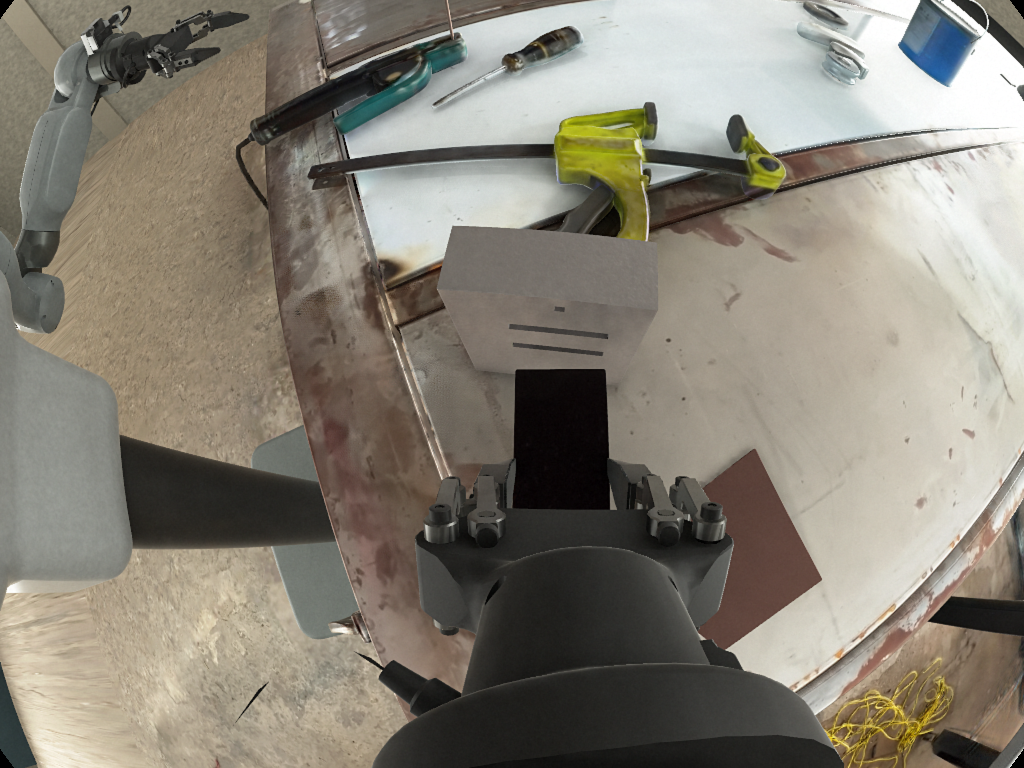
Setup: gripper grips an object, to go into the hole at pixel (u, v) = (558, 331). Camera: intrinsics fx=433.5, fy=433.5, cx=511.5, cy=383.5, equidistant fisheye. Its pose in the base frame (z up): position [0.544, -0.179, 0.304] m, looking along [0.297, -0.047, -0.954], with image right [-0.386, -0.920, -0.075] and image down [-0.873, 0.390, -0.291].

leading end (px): [560, 369]
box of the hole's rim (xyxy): [507, 323, 609, 339]
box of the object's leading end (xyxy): [515, 368, 605, 370]
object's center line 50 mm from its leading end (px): [561, 457]
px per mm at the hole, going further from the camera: 0.7
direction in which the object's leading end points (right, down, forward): [0.02, -0.95, 0.31]
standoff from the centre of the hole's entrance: 16.4 mm
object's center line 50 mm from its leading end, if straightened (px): [550, 456]
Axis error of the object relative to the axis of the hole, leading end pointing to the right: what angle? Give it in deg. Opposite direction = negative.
-6.8
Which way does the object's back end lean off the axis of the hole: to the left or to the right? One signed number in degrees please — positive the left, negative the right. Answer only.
-6.8
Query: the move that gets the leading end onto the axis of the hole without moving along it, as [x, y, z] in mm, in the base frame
[1.7, 2.9, 16.3]
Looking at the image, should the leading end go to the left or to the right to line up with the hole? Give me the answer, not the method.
left
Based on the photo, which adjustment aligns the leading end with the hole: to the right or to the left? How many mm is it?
left, 3.5 mm
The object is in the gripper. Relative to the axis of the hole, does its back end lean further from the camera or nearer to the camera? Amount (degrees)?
nearer, 1.3°
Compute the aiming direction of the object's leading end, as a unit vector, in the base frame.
[0.91, -0.40, -0.02]
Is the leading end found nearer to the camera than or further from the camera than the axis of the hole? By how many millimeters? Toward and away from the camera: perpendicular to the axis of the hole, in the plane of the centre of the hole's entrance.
further, 16.3 mm
